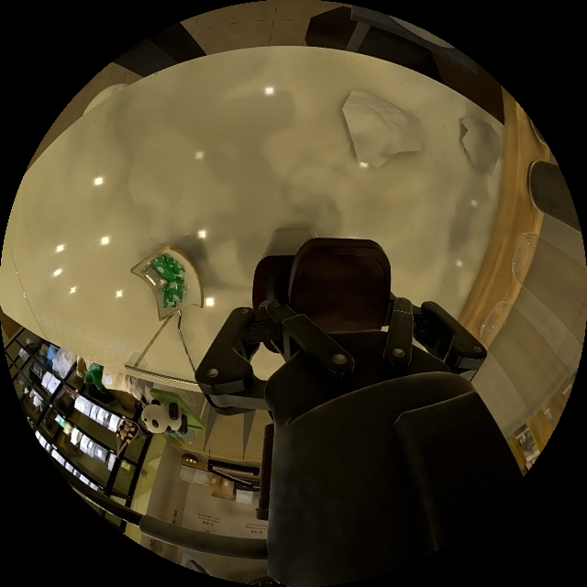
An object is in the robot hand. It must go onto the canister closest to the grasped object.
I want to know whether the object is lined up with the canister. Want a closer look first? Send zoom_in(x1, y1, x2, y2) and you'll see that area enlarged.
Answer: zoom_in(160, 180, 430, 450)
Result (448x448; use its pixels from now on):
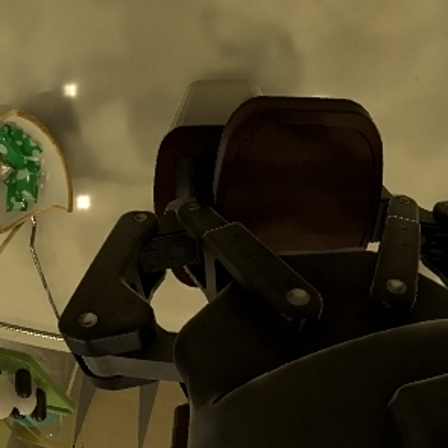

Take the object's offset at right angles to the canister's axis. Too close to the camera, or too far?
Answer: Too close.

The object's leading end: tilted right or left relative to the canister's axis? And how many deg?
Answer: Right, 1°

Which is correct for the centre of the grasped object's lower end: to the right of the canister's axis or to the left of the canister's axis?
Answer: Right

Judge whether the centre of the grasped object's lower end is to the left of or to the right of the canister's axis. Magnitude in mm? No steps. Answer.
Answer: Right, 32.2 mm
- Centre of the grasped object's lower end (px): (294, 208)
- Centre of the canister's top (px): (223, 219)
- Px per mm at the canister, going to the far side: 1.8
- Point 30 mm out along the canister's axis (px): (224, 262)
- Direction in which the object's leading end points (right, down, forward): [0.01, -0.49, 0.87]
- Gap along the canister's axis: 8.9 mm
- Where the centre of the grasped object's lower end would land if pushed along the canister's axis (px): (291, 197)
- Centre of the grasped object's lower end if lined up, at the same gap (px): (224, 230)
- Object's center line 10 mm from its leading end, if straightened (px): (299, 221)
